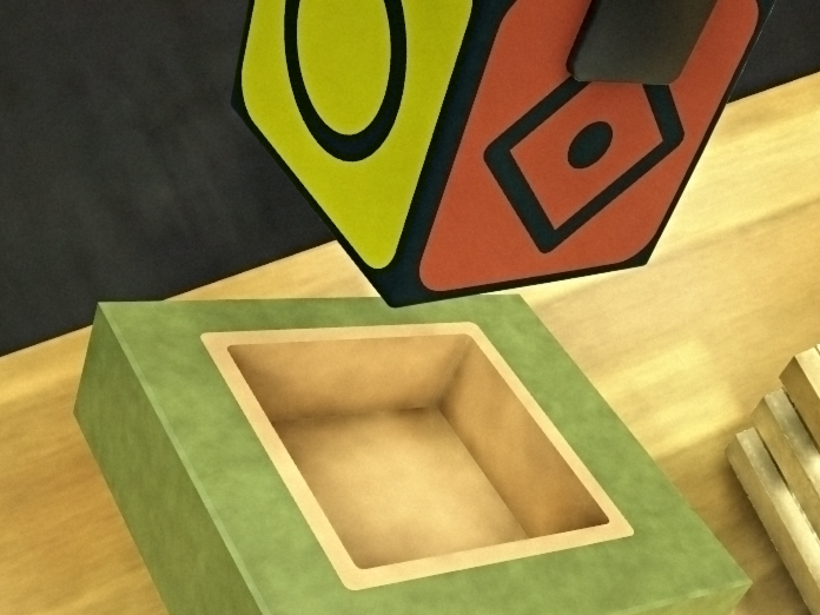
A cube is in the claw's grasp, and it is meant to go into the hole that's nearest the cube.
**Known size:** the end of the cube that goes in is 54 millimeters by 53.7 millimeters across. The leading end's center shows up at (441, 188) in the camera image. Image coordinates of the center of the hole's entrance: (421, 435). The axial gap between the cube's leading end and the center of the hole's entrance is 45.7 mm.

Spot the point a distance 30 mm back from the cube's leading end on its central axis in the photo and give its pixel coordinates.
(494, 26)
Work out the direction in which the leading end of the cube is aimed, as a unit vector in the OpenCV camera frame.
[-0.33, 0.69, 0.64]
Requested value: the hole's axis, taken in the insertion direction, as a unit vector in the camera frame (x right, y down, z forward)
[-0.40, 0.72, 0.57]
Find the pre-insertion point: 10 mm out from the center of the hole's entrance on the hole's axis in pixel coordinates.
(439, 395)
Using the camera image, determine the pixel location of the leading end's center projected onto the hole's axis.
(512, 236)
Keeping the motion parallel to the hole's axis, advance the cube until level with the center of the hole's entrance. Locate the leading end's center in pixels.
(360, 390)
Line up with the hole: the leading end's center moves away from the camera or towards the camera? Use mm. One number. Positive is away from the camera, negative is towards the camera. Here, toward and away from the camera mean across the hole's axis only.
-5.5
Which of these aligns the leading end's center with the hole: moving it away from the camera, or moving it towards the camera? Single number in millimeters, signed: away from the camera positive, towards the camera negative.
-5.5
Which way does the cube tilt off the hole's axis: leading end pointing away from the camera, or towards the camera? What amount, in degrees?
Away, 5°
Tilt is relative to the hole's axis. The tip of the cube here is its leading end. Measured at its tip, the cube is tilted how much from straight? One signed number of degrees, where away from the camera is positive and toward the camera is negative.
+5°
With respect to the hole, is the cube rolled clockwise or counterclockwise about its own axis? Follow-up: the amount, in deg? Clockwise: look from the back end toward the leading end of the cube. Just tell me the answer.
Counterclockwise, 4°
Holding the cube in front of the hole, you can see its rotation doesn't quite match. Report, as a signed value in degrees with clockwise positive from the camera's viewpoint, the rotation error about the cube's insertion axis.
-4 degrees
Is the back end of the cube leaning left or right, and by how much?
Left, 3°
